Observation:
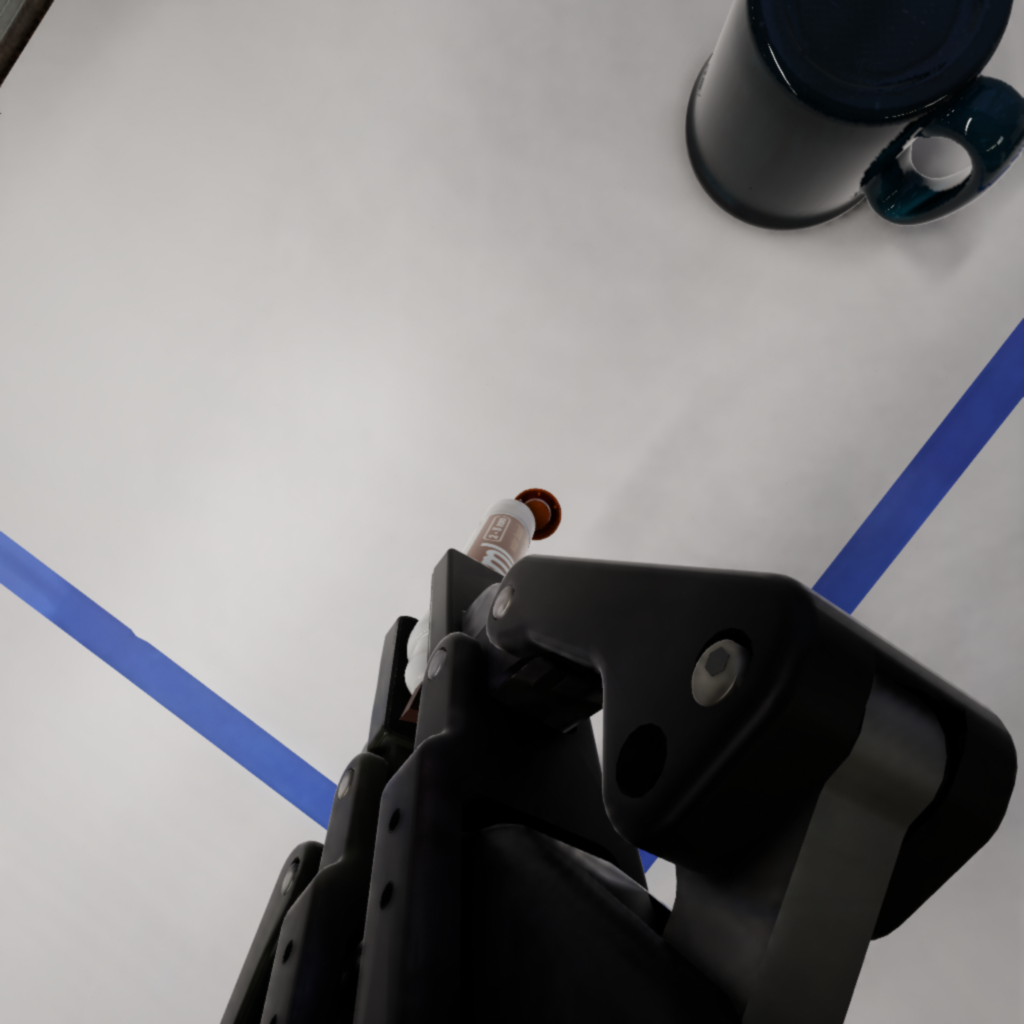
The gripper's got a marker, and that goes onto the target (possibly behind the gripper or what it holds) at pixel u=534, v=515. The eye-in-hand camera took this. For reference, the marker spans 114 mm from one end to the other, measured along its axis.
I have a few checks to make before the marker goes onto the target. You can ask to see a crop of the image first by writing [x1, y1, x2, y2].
[430, 450, 570, 590]
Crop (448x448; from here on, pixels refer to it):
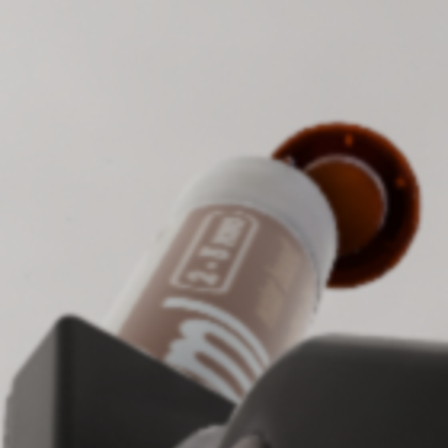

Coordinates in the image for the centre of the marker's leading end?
[254, 235]

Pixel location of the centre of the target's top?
[335, 208]

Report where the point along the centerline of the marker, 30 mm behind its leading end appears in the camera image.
[206, 334]

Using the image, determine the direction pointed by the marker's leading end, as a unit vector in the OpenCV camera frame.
[0.14, -0.28, 0.95]

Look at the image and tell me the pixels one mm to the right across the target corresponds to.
9.4

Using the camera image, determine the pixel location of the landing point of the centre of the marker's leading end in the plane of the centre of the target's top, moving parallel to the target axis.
[256, 232]

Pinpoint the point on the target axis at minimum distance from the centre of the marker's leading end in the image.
[335, 210]

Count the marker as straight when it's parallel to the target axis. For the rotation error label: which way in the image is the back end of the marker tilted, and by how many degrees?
Left, 5.1°

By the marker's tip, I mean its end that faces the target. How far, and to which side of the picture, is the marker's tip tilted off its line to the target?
5.1° to the right

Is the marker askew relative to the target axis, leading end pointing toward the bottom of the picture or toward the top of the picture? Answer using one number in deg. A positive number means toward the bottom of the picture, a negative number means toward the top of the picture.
-14.1

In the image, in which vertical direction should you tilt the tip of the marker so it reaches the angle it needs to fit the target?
Down

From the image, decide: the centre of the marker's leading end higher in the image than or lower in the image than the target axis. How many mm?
lower, 2.6 mm
